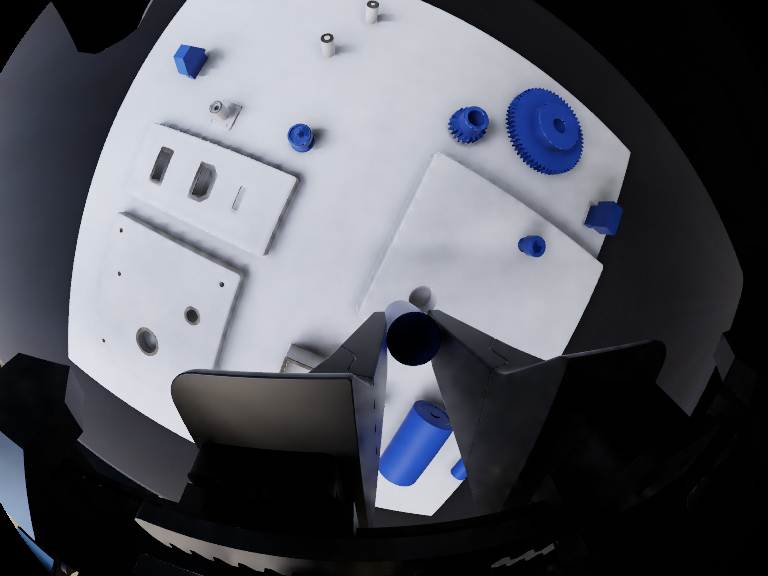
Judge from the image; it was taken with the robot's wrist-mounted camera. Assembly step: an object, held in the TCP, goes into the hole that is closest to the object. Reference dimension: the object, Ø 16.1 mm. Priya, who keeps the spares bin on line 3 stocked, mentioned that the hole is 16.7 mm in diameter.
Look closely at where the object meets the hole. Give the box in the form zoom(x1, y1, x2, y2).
zoom(310, 250, 460, 400)
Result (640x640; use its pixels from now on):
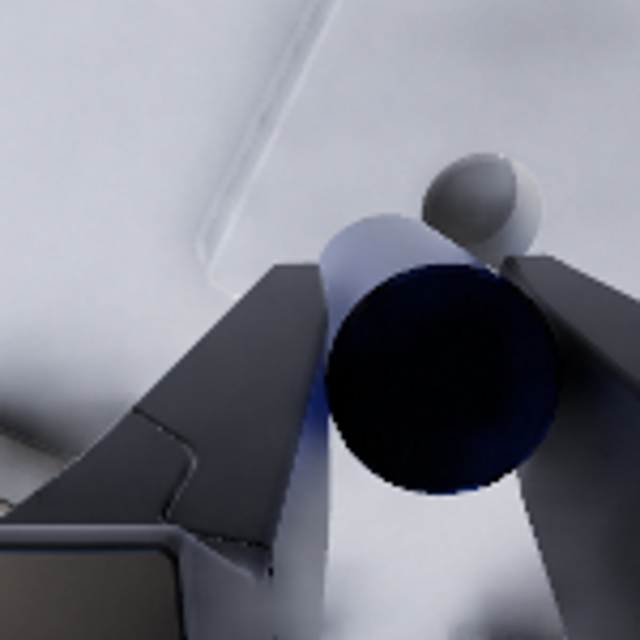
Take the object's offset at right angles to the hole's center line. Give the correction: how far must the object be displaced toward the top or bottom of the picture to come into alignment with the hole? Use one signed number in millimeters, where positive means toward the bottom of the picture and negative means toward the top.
+2.0 mm
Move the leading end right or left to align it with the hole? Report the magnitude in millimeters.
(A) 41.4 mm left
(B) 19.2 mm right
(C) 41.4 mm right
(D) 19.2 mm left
B
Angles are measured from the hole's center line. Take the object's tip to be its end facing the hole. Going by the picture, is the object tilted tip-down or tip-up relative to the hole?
tip-down
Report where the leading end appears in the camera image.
(387,290)
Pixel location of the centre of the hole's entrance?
(482,214)
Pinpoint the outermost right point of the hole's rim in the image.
(542,212)
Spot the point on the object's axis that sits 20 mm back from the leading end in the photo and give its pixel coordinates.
(404,318)
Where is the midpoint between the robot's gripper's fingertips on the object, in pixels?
(393,317)
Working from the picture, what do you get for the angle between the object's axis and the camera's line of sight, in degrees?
9
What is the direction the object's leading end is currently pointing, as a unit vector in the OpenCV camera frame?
[-0.02, -0.03, 1.00]
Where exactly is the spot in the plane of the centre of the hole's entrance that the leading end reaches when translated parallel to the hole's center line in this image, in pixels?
(342,204)
